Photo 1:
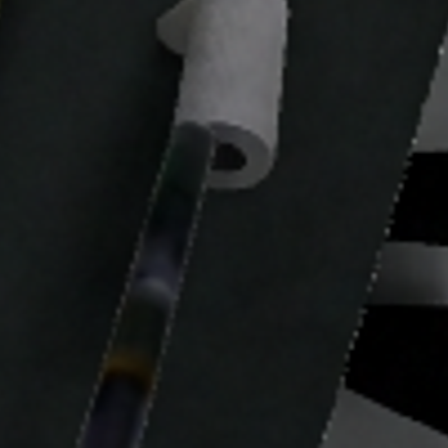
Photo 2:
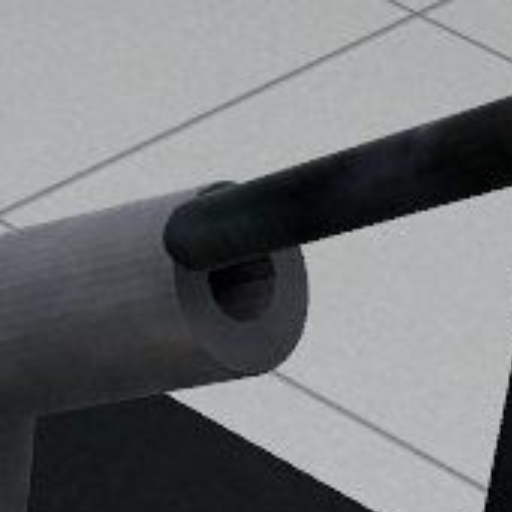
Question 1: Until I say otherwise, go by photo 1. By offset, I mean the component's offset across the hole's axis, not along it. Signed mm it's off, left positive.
4.9 mm

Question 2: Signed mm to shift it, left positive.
-4.9 mm

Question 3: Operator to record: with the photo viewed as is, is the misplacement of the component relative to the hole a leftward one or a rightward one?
Leftward

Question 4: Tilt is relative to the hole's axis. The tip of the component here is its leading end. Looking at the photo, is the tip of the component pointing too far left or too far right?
It's pointing too far right.

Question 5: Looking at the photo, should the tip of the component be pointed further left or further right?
It should be pointed further left.

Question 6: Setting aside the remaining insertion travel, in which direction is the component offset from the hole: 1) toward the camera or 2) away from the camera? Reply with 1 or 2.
1

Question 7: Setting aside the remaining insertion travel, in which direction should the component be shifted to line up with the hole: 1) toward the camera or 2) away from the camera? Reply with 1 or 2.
2

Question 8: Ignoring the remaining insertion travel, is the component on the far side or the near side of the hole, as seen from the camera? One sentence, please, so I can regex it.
It is on the near side.

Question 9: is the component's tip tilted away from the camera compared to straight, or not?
yes

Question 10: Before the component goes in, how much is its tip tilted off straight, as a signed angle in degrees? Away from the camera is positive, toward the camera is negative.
+5°
